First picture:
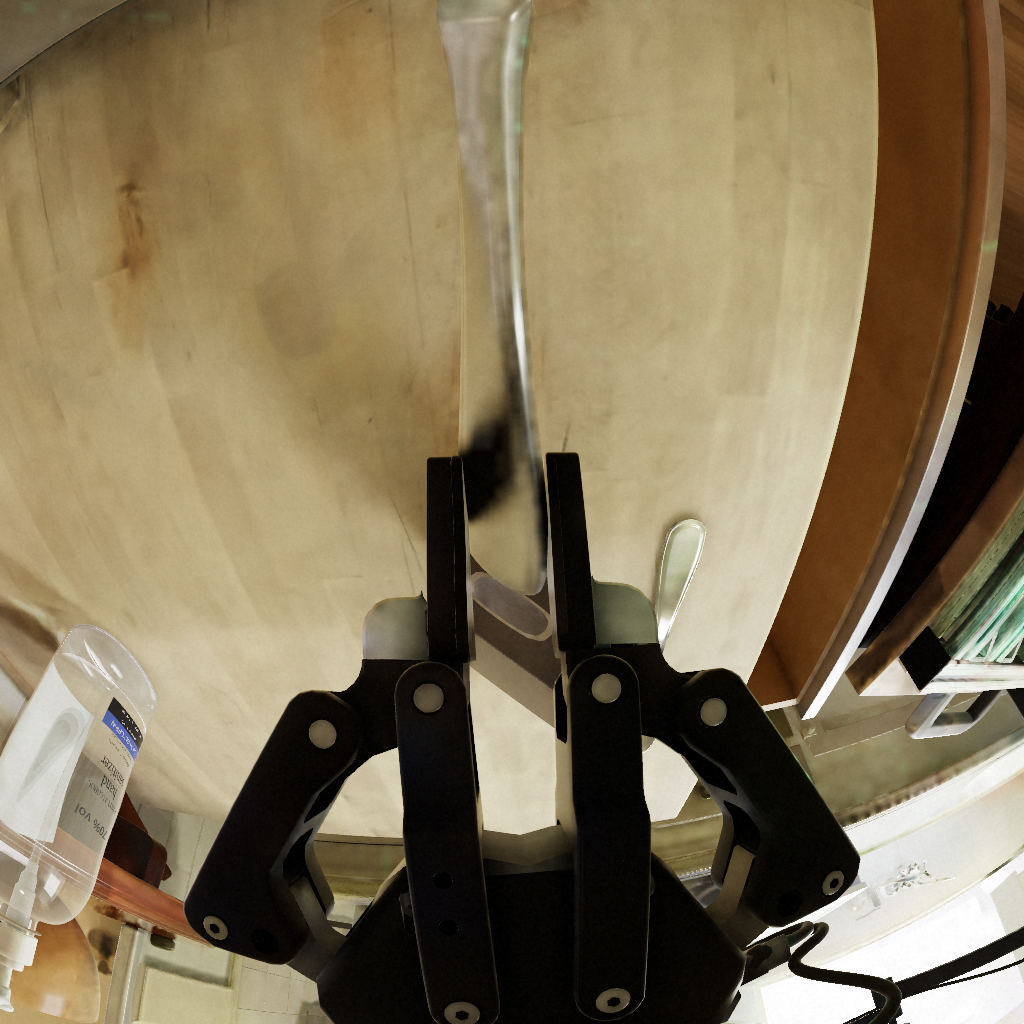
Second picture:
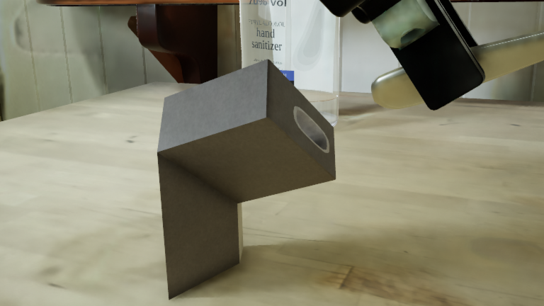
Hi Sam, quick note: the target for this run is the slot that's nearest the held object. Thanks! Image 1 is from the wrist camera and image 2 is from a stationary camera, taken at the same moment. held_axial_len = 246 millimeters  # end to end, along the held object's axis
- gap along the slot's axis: 29.6 mm
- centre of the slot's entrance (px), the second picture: (312, 130)
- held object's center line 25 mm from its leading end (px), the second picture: (436, 78)
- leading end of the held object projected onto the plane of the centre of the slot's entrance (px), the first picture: (510, 622)
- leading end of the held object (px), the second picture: (373, 97)
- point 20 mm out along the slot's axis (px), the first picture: (506, 575)
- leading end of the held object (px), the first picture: (505, 578)
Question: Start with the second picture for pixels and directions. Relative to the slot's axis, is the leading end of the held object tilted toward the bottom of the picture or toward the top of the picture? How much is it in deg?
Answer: 0°
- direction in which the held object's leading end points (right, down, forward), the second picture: [-0.85, 0.23, 0.48]
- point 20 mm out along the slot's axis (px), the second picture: (356, 117)
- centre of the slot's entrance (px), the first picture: (509, 605)
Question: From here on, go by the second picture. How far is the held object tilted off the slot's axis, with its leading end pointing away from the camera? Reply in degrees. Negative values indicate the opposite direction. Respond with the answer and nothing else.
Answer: 1
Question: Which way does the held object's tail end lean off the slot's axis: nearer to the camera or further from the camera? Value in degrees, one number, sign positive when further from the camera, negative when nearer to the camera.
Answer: -1
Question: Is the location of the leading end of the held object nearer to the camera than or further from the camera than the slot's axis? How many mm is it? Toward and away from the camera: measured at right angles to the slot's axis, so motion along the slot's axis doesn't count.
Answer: nearer, 0.5 mm
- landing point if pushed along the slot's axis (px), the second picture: (308, 117)
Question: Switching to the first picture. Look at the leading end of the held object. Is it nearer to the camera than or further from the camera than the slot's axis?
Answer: nearer
